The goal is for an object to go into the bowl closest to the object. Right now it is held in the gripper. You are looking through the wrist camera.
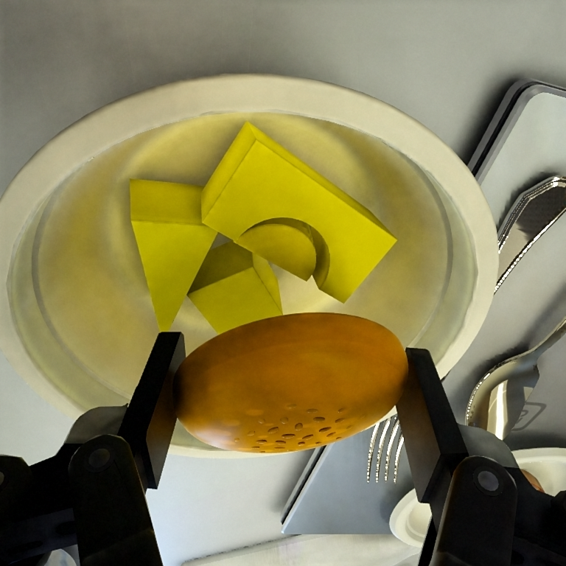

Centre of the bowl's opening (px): x=255, y=334

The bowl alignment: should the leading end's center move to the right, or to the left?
Left
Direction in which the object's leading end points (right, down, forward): [-0.13, -0.77, 0.62]
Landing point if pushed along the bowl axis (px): x=284, y=344

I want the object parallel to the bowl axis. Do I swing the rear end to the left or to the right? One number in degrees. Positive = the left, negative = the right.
1
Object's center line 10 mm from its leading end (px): x=293, y=407

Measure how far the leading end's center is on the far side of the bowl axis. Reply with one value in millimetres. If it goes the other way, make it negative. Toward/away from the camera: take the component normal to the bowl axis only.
5.9

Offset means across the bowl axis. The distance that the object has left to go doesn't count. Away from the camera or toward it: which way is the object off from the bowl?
away
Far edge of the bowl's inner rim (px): x=271, y=448

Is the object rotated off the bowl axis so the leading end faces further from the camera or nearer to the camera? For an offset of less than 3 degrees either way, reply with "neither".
Nearer

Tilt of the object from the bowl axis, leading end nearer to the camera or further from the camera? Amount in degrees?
Nearer, 11 degrees
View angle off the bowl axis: 46 degrees
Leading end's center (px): x=288, y=376
